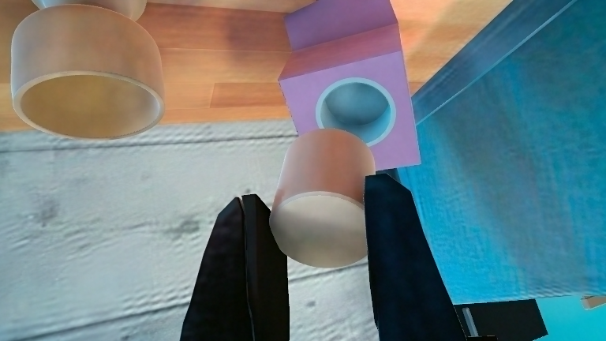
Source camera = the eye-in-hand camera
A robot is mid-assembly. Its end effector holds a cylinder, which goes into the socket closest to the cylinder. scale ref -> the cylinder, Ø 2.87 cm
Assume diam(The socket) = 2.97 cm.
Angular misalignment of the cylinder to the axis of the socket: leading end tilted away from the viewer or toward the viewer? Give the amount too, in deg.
0°

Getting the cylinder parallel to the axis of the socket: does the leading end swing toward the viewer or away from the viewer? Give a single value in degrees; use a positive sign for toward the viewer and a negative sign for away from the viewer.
0

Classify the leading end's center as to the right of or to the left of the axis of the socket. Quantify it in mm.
Left, 7 mm

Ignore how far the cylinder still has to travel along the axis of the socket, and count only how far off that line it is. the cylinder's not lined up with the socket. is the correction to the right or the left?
to the right

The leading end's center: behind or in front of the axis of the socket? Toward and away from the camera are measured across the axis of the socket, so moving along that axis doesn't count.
In front

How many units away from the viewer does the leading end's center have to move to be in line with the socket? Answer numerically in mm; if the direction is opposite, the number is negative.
+6

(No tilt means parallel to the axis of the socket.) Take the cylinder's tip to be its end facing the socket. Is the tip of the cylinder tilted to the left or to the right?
The tip is tilted to the left.

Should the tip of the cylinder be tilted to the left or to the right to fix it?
The tip should be tilted to the right.

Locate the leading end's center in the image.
(328, 166)

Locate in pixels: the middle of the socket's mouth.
(355, 115)

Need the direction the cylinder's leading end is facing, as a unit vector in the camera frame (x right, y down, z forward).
[0.11, -0.61, 0.79]

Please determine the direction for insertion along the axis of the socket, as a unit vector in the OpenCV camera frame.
[0.16, -0.60, 0.78]

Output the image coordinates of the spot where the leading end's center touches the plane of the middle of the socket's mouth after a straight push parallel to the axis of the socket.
(340, 100)

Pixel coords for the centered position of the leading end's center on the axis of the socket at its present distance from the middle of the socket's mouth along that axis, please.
(347, 184)
